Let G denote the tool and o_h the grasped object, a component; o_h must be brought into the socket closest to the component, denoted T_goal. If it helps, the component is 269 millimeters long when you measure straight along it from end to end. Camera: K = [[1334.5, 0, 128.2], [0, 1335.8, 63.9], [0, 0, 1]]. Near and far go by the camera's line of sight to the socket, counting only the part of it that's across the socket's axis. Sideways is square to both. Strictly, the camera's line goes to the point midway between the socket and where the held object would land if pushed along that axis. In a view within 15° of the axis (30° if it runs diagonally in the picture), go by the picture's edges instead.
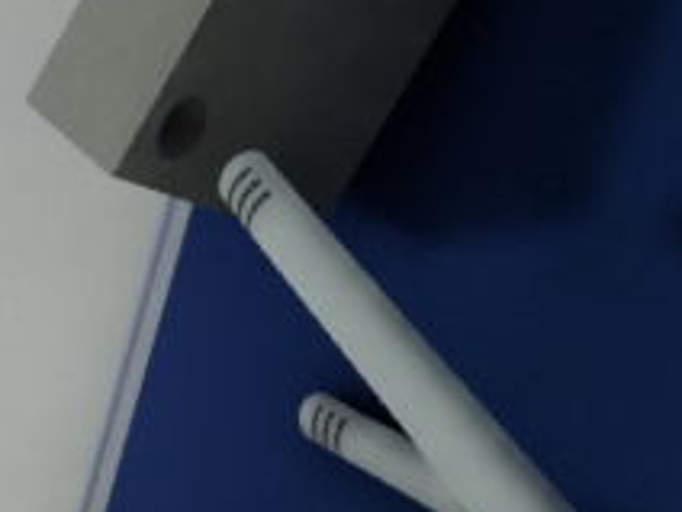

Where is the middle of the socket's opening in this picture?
[182, 128]
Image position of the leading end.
[240, 172]
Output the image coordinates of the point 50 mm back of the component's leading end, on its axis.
[473, 433]
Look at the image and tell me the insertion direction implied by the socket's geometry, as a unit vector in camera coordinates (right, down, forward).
[-0.55, -0.41, 0.73]
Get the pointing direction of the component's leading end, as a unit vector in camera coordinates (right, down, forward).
[-0.39, -0.45, 0.80]
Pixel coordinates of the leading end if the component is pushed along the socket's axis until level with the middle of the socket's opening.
[161, 110]
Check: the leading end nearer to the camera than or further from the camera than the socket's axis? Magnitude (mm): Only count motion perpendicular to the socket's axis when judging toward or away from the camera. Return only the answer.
nearer, 5 mm
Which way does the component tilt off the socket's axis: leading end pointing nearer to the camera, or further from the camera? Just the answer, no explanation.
further
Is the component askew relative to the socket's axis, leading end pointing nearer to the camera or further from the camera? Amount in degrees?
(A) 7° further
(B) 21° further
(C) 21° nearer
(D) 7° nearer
A
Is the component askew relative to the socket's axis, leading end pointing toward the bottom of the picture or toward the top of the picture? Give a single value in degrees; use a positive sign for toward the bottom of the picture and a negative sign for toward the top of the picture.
-7
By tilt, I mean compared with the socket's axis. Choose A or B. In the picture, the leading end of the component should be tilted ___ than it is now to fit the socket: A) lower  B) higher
A
